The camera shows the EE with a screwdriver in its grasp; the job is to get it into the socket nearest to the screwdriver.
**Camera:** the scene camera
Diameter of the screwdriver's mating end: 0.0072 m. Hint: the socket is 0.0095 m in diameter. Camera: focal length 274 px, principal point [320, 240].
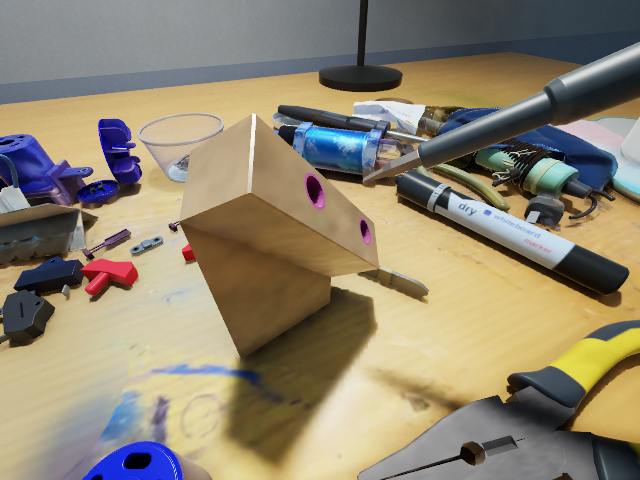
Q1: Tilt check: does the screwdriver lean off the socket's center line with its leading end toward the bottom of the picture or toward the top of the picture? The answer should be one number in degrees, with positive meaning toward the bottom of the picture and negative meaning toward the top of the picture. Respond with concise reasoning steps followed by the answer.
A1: Leading end at [363, 180]
50 mm back along its center line: [572, 97]
If it were straight, that would be at [574, 106]
The difference has a component of 9.9 px toward the top of the picture
At about 4.7 px/mm, that's 9.9 / 4.7 = 2.1 mm
Its tail end leans asin(2.1 / 50) = 2° that way, so its leading end points toward the bottom of the picture
Answer: 2

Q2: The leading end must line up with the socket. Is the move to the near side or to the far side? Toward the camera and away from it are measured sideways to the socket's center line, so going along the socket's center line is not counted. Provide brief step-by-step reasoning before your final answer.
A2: Leading end at [363, 180], socket at [315, 191]
Gap along the axis ≈ 11.7 mm
Pushed straight in, it lands at [329, 192]
Its miss has a component of 13.4 px to the far side
Scale that way ≈ 1.37 px/mm
Offset = 13.4 / 1.37 = 9.8 mm
Answer: Near side

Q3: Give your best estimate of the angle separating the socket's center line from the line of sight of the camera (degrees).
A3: 63°

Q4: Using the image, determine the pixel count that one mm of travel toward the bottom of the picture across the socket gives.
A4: 3.4

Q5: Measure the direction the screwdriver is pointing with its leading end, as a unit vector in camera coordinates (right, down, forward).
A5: [-0.84, 0.26, 0.48]
